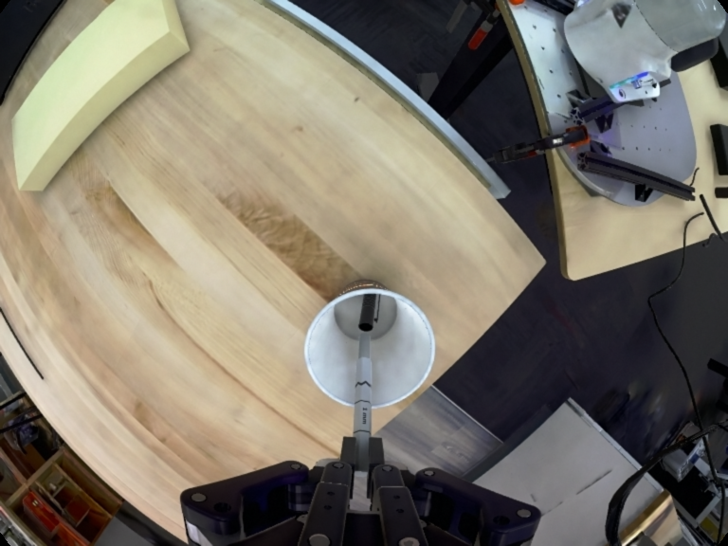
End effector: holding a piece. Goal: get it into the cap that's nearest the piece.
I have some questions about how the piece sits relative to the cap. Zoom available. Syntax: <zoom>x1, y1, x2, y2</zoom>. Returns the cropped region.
<zoom>330, 300, 430, 400</zoom>
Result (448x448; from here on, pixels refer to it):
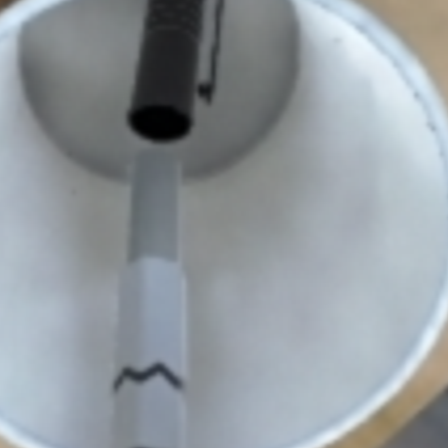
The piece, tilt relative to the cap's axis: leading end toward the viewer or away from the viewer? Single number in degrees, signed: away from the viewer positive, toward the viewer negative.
9.3
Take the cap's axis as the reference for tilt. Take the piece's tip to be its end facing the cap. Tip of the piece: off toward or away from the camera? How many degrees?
Away, 9.3°
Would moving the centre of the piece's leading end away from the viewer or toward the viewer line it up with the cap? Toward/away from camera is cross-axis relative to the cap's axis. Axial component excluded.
Away
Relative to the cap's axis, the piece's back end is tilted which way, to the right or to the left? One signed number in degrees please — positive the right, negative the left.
4.3
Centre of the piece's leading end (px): (155, 166)
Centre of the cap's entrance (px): (159, 122)
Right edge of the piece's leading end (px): (180, 168)
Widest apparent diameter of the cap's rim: 56 px
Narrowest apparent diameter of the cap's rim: 35 px
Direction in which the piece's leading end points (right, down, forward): [0.02, -0.53, 0.85]
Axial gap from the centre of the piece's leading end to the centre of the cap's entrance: 12 mm
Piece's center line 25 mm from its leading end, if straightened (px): (139, 283)
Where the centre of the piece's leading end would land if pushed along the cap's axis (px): (162, 116)
